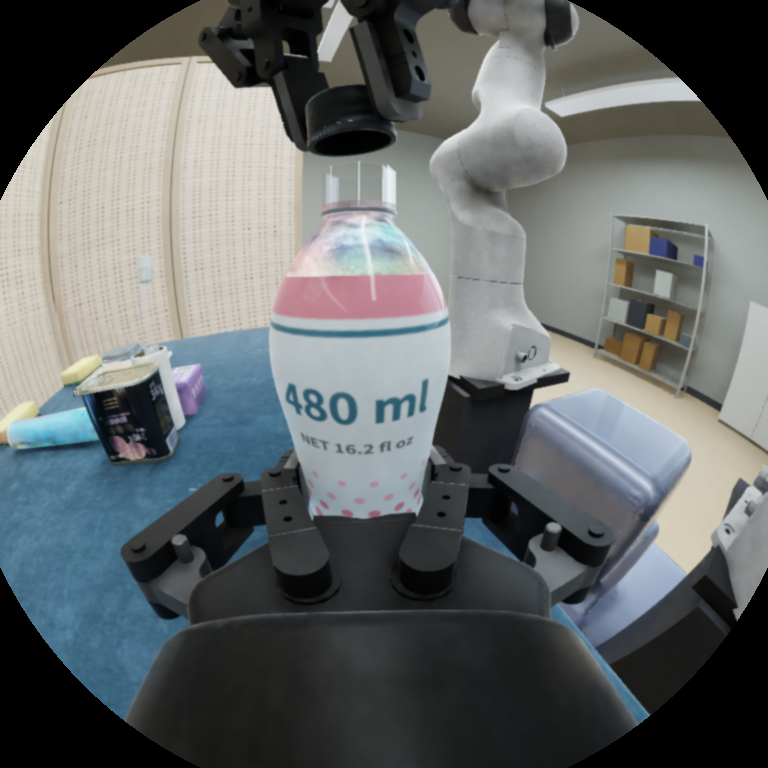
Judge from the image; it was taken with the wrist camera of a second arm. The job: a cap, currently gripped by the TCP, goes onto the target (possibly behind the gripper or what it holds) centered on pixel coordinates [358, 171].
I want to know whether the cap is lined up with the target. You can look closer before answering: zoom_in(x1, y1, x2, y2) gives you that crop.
zoom_in(290, 60, 450, 220)
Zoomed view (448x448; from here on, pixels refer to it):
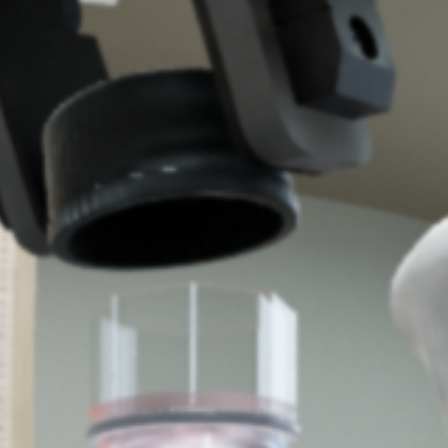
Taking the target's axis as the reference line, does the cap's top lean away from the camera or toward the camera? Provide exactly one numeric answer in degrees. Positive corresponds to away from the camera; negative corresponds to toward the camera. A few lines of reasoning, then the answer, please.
Leading end at (175, 235)
10 mm back along its center line: (167, 169)
If it were straight, that would be at (176, 170)
The difference has a component of 1.5 px toward the camera
At about 3.14 px/mm, that's 1.5 / 3.14 = 0.5 mm
Its top leans asin(0.5 / 10) = 3° that way, so its leading end points away from the camera
So: -3
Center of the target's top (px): (192, 312)
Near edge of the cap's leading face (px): (175, 191)
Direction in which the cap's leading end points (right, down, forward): [0.10, 0.88, 0.46]
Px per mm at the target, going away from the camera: 2.1
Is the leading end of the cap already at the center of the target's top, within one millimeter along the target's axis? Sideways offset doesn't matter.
No
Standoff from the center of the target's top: 10.5 mm
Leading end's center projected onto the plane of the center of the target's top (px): (173, 307)
